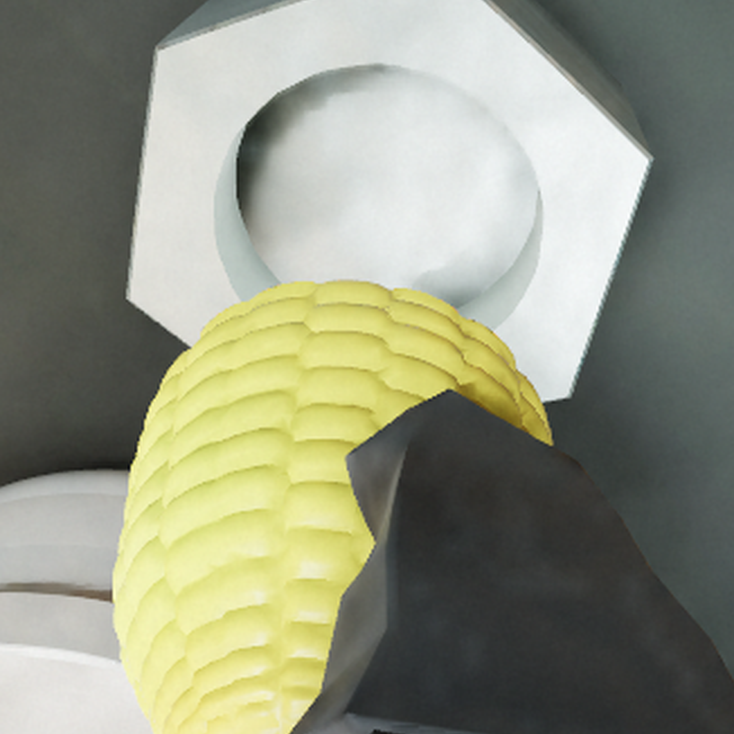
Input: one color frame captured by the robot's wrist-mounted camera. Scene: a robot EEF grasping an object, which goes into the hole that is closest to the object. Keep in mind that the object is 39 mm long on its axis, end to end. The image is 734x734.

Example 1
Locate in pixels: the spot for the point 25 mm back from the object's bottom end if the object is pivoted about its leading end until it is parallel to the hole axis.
(313, 638)
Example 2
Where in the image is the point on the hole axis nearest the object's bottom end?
(341, 382)
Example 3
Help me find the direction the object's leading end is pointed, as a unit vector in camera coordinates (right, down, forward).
[0.10, -0.71, 0.70]
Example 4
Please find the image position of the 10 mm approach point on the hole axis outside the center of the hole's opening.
(367, 262)
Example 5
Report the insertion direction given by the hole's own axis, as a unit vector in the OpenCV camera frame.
[0.11, -0.64, 0.76]
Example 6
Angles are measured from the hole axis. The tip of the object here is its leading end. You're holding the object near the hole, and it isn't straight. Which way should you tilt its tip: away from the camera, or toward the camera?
away
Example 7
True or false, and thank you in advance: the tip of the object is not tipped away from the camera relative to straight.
True
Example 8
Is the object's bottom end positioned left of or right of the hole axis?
right
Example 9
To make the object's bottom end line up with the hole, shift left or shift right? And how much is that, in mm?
left, 1.9 mm
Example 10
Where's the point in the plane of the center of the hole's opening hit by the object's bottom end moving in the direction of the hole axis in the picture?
(380, 283)
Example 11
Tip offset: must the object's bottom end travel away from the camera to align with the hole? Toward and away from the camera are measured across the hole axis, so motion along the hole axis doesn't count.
no
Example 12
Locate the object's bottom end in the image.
(348, 450)
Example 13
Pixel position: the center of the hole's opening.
(375, 227)
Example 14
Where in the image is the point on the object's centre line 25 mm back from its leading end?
(315, 661)
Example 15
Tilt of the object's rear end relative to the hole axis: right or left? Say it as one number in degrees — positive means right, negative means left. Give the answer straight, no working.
1
